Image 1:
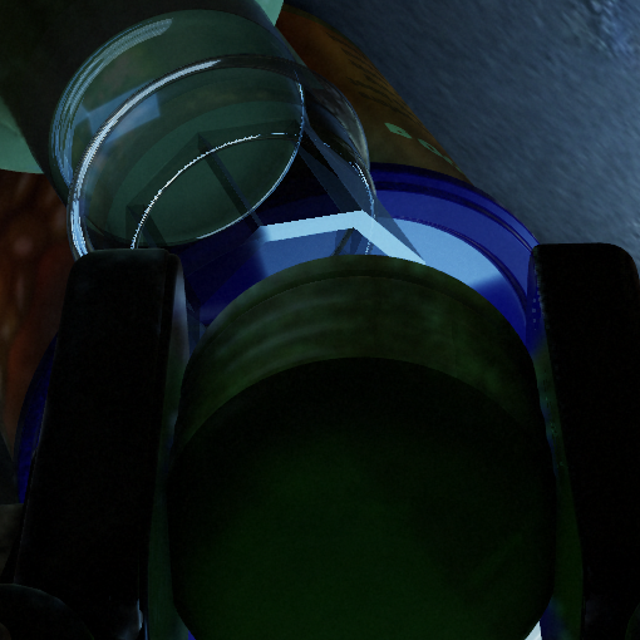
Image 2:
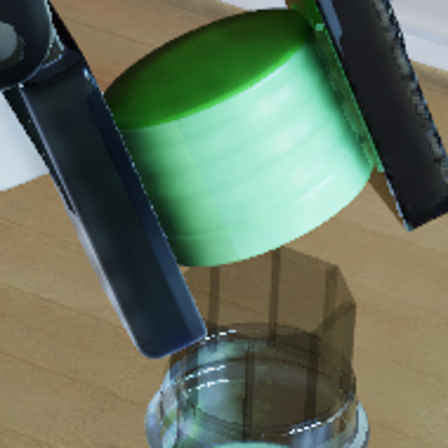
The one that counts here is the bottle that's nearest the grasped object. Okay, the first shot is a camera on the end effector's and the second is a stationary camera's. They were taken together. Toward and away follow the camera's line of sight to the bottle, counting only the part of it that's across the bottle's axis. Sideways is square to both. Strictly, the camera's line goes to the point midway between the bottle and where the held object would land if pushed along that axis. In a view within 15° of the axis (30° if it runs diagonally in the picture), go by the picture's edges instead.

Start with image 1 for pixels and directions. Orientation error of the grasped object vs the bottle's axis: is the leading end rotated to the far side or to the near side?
Far side
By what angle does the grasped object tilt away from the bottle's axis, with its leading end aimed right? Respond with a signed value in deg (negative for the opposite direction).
13
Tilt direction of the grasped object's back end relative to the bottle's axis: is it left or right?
Left
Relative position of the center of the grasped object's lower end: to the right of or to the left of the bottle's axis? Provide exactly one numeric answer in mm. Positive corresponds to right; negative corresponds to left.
-0.3
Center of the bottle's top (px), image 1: (303, 326)
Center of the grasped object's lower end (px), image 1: (360, 424)
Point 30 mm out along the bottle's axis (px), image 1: (474, 594)
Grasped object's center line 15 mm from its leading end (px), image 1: (360, 526)
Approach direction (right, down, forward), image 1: [-0.38, -0.59, 0.71]
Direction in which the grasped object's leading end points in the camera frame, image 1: [0.00, -0.42, 0.91]
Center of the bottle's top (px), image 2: (264, 293)
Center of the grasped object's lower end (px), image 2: (266, 203)
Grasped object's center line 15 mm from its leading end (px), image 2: (211, 85)
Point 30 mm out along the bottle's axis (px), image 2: (277, 58)
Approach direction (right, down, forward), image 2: [-0.06, 0.84, 0.55]
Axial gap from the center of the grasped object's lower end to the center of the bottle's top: 11.9 mm
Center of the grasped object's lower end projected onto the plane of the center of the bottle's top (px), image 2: (261, 293)
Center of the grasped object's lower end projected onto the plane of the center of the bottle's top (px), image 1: (299, 328)
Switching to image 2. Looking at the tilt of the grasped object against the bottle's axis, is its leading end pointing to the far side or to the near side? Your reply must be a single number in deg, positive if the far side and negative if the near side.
-8
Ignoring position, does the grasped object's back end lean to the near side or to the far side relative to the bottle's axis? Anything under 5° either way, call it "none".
Far side
